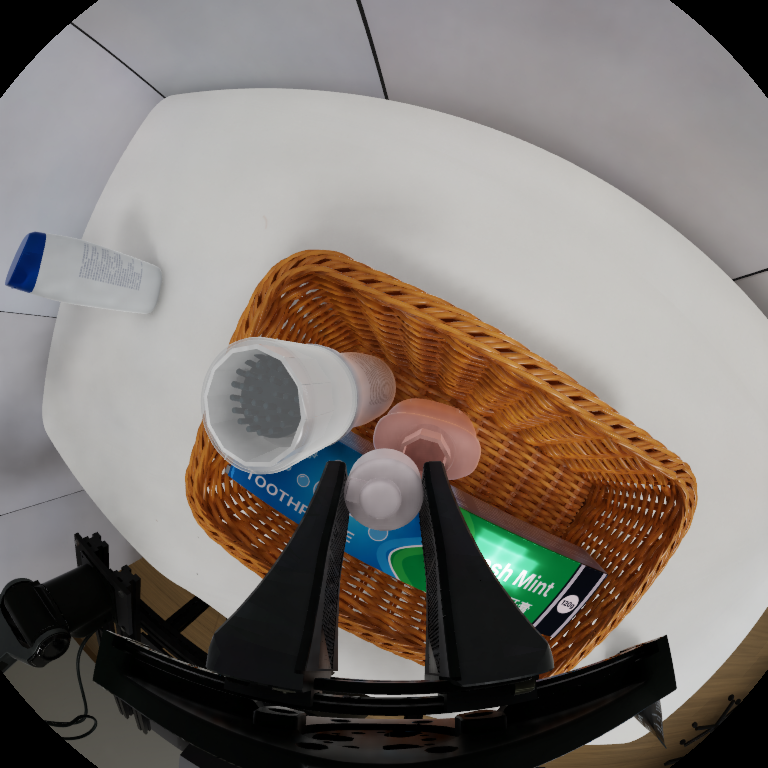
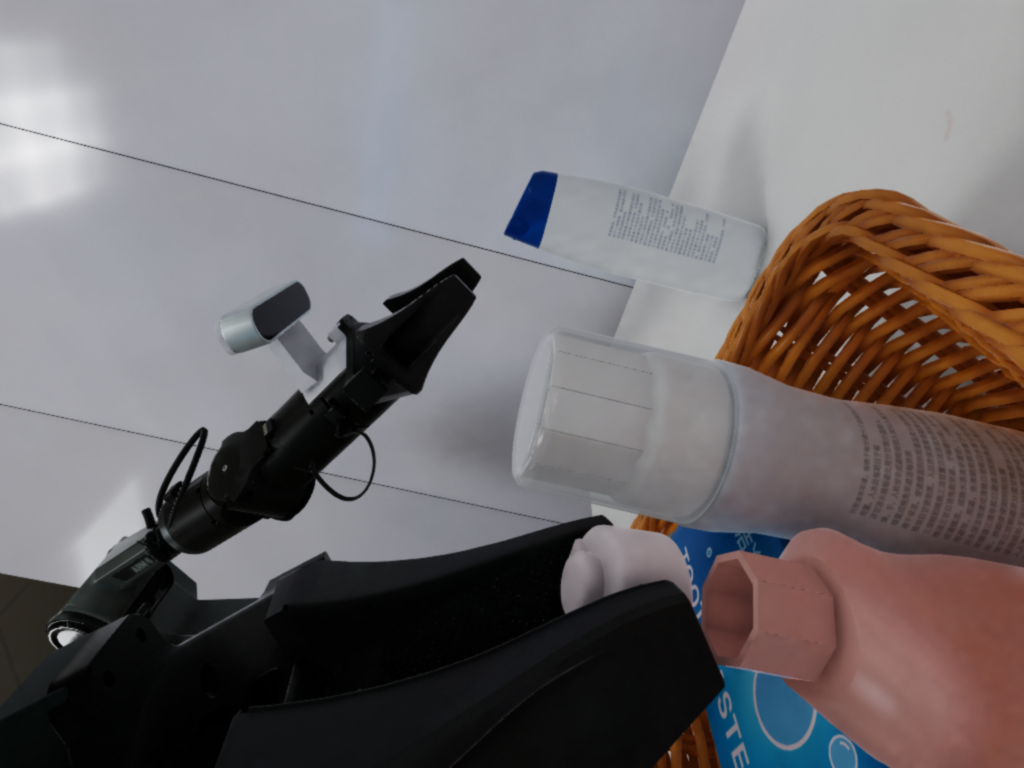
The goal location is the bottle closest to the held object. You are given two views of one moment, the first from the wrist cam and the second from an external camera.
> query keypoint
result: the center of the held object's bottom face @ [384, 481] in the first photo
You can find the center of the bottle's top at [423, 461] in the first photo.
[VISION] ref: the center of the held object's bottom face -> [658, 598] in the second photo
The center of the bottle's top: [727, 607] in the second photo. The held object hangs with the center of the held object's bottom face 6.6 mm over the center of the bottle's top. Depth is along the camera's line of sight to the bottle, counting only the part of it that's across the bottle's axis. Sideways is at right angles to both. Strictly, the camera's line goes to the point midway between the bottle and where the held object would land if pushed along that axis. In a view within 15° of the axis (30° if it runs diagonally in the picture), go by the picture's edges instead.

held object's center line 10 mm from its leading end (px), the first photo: [384, 491]
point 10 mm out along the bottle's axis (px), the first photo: [421, 469]
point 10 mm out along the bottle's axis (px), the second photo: [674, 597]
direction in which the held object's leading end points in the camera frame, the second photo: [0.95, 0.19, 0.24]
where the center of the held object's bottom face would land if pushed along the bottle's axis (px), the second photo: [689, 604]
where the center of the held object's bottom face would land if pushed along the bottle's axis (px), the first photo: [388, 476]

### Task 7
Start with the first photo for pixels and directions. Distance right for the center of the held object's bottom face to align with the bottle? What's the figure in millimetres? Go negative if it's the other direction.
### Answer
9.9

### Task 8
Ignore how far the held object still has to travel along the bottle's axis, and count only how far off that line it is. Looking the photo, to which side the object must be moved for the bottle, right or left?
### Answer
Right

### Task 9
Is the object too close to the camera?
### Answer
No.

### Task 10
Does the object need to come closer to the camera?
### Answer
Yes.

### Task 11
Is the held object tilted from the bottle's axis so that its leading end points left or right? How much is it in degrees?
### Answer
8.2 degrees left

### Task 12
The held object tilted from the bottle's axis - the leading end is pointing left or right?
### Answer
left

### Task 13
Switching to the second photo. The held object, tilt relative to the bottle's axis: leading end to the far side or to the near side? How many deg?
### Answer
7.5 degrees to the far side

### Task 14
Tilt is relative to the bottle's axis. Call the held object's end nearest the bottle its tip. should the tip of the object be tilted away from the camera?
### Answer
no
